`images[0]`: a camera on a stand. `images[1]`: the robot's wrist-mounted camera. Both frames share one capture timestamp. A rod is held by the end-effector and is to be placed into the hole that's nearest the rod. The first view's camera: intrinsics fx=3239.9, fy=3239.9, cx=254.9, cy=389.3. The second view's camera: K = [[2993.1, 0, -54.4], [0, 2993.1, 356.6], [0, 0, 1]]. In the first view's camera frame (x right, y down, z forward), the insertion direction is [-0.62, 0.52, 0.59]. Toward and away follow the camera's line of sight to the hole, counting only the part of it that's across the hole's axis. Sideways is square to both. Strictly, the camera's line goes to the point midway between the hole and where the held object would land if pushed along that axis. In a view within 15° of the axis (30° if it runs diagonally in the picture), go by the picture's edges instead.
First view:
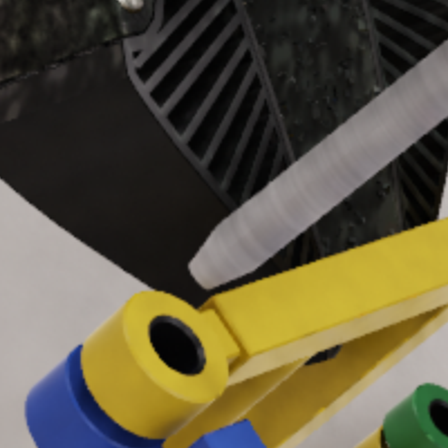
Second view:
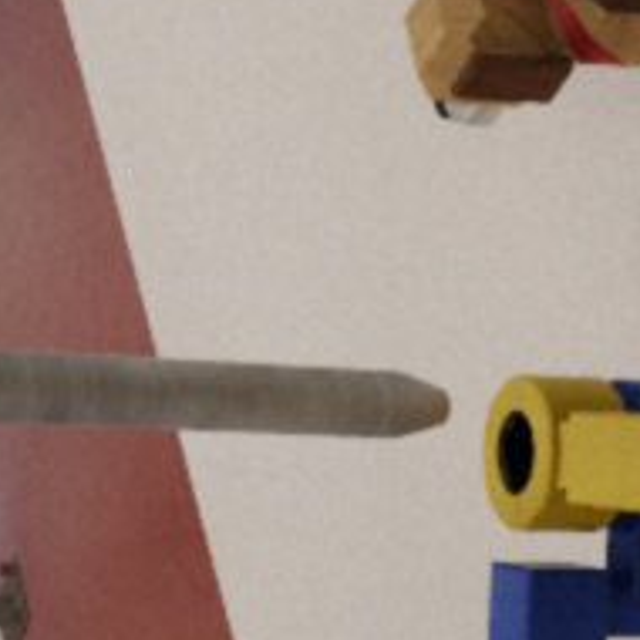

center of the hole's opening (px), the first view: (177, 345)
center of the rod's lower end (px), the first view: (200, 276)
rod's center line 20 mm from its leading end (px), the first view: (343, 161)
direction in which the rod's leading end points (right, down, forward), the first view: [-0.74, 0.58, 0.35]
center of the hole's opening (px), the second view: (515, 452)
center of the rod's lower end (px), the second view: (438, 407)
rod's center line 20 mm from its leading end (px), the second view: (257, 398)
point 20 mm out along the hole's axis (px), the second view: (306, 447)
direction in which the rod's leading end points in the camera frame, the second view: [0.86, 0.05, 0.52]
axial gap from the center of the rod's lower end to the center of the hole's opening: 7.6 mm
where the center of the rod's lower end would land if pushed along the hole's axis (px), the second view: (515, 409)
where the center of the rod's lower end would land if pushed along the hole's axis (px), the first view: (156, 315)
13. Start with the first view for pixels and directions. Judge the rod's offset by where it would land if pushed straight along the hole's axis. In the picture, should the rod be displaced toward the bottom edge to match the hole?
Yes
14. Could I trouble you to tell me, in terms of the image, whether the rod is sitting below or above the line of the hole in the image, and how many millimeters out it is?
Above, 3.8 mm
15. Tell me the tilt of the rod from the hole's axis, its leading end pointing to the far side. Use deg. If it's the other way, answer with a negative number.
-16
